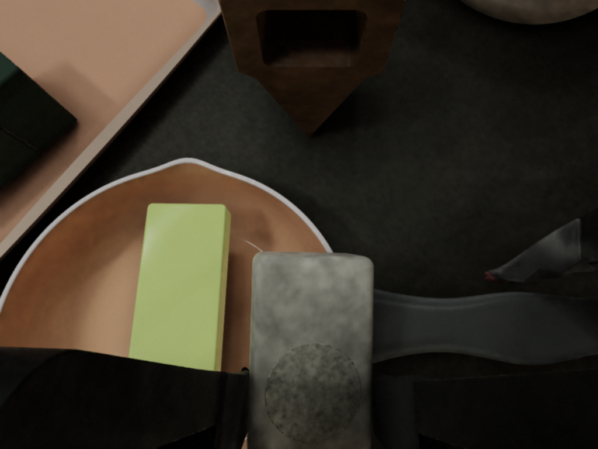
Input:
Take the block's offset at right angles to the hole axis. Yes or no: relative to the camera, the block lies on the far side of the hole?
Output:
Yes

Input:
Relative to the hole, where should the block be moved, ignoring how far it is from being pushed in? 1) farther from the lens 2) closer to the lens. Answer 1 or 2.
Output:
2

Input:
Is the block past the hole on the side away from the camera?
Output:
Yes

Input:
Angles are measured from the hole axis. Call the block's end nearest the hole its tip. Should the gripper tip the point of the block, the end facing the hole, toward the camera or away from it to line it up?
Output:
Away from it
